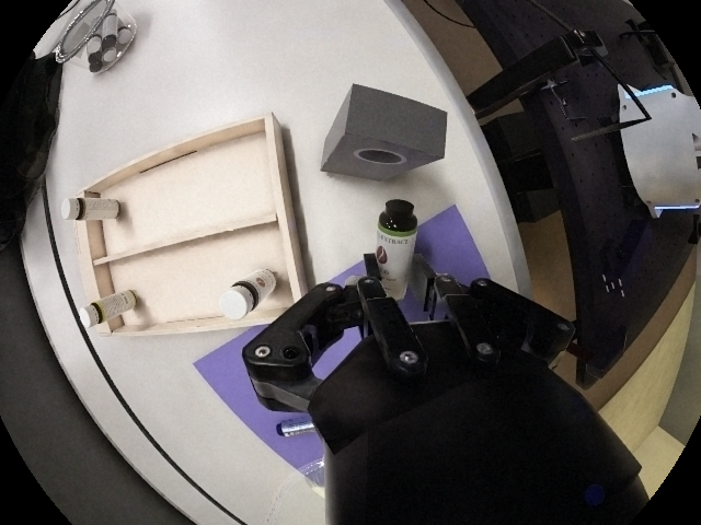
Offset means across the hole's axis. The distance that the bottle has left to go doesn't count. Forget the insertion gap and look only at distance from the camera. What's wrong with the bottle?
Too close to the camera.
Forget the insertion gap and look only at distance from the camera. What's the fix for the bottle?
Move it away from the camera.
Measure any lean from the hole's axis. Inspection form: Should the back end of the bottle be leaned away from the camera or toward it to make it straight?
The back end should be leaned 31° toward the camera.
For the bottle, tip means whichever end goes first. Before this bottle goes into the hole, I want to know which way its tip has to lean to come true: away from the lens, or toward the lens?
Away from the lens
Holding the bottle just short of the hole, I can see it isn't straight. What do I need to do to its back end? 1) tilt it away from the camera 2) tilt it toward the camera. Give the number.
2
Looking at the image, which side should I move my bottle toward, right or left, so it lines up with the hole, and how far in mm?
Left, 15.0 mm
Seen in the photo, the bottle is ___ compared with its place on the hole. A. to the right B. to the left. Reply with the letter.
A
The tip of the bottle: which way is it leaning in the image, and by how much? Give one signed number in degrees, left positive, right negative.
3°
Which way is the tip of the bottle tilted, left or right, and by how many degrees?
Left, 3 degrees
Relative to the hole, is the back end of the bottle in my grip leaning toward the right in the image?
Yes
